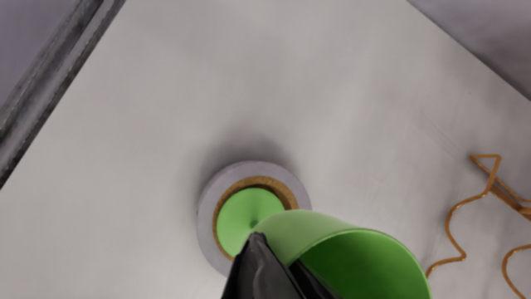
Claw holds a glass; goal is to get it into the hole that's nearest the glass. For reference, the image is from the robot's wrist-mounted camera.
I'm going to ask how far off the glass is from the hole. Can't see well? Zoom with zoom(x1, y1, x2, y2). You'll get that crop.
zoom(160, 129, 330, 299)
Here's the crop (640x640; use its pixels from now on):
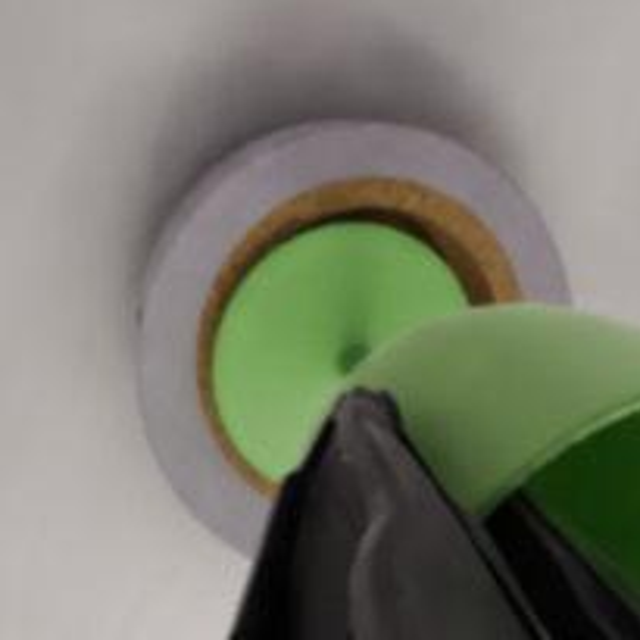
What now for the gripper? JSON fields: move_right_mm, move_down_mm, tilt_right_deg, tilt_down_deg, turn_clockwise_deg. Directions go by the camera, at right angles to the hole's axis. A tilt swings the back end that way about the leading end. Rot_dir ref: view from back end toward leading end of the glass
{"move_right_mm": 7.0, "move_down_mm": -1.4, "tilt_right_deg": -1, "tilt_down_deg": 0, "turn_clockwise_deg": 0}
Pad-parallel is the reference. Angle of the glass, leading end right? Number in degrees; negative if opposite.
-2
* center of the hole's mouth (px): x=370, y=347
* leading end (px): x=348, y=357
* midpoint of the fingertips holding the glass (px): x=430, y=402
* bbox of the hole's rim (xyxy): [228, 207, 499, 489]
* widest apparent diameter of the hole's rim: 288 px
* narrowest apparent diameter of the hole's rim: 264 px
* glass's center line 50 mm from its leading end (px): x=400, y=415
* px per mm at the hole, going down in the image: 3.5
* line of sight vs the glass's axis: 21 degrees
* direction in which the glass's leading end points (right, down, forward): [-0.29, 0.04, 0.96]
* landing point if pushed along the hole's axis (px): x=346, y=354
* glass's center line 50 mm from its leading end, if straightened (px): x=396, y=414
